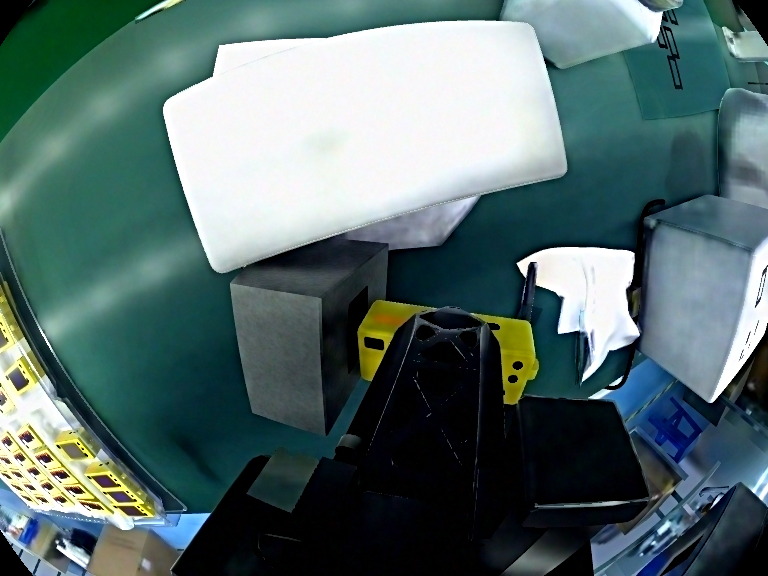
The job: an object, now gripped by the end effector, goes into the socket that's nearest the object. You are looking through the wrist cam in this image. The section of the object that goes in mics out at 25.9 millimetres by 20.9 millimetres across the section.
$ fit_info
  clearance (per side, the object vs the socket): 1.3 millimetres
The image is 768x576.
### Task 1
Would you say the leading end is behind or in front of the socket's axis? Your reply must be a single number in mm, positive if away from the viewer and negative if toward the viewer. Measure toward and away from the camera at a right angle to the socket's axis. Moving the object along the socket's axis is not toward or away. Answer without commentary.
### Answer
+3
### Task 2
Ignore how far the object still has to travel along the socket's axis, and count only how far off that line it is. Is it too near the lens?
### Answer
No
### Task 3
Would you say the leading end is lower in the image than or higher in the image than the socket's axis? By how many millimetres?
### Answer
Lower, 3 mm
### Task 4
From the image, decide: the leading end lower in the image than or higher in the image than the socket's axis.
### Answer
Lower
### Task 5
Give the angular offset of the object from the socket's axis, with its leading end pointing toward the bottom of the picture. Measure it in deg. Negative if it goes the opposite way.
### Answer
-1
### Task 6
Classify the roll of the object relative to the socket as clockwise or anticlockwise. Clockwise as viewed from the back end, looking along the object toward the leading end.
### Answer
Anticlockwise
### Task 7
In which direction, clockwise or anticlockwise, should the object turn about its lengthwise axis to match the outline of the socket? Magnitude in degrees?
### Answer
Clockwise, 11°
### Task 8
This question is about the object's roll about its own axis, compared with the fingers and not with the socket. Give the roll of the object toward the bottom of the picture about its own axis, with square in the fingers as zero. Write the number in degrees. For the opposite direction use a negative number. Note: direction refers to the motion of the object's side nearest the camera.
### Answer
+7
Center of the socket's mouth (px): (358, 328)
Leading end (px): (366, 339)
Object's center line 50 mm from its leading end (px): (497, 360)
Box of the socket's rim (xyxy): [347, 283, 368, 376]
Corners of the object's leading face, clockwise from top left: (373, 298), (375, 347), (360, 379), (355, 328)
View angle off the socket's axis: 74°
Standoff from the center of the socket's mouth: 3 mm
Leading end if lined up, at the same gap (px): (366, 330)
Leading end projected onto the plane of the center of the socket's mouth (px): (358, 338)
